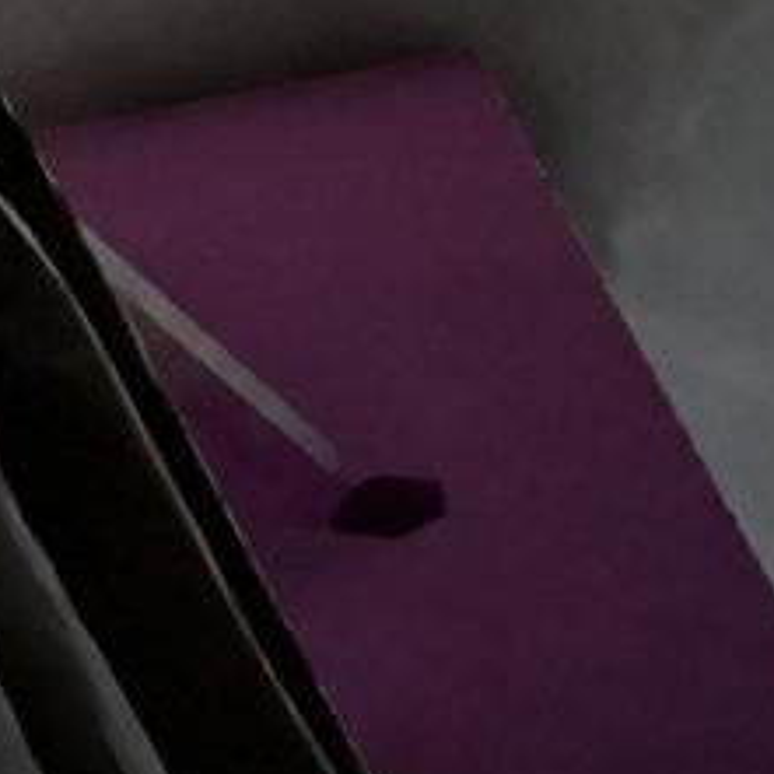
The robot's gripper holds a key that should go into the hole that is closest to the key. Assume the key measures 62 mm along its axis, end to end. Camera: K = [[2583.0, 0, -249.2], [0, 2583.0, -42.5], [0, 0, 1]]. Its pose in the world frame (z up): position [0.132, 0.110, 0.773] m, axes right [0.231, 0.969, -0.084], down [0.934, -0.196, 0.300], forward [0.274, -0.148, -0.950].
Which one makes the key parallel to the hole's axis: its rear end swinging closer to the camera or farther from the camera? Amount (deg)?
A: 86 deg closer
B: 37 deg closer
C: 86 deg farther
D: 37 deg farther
D
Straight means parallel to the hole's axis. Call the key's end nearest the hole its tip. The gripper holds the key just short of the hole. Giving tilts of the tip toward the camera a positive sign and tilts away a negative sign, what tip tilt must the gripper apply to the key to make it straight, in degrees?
+37°
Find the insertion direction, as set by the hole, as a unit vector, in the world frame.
[1.00, 0.00, 0.00]
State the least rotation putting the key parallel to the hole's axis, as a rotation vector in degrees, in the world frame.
[0, -35, -20]
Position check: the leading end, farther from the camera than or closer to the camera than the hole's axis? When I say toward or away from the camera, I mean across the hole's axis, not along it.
Closer
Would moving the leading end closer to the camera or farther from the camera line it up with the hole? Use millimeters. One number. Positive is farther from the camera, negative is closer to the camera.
4.3
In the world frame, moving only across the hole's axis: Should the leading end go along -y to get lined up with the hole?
No
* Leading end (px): (308, 491)
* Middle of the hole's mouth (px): (387, 506)
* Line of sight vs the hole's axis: 60 deg
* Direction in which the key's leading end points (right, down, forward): [0.53, 0.48, 0.70]
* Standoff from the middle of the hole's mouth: 3.8 mm
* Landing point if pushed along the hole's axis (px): (322, 565)
